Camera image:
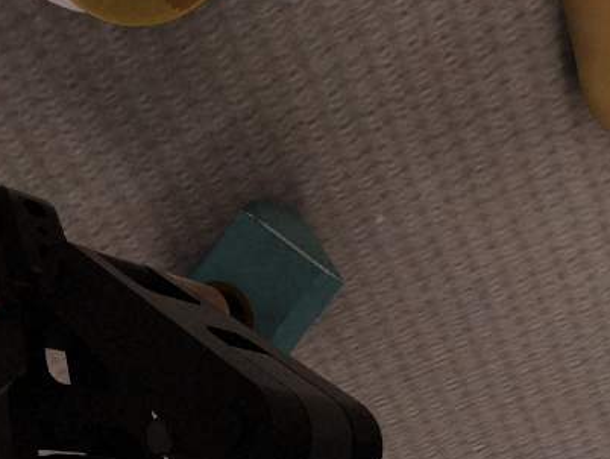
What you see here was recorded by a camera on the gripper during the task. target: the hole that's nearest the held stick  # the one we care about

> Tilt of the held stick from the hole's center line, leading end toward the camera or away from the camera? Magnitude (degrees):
toward, 12°
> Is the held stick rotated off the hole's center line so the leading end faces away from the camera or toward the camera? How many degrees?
toward, 12°
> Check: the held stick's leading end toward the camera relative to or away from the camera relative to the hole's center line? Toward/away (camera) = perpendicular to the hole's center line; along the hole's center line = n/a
toward
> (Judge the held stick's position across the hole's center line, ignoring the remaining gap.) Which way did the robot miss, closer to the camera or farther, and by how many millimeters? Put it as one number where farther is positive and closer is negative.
-3.5 mm
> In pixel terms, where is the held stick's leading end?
(201, 323)
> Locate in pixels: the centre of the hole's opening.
(213, 325)
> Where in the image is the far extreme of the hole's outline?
(183, 316)
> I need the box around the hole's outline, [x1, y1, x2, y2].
[182, 288, 246, 363]
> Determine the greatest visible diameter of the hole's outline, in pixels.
75 px
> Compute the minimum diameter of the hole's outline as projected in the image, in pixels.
64 px
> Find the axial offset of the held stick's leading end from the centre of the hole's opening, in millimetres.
13.6 mm
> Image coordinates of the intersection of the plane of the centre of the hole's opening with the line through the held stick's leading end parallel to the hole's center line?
(221, 328)
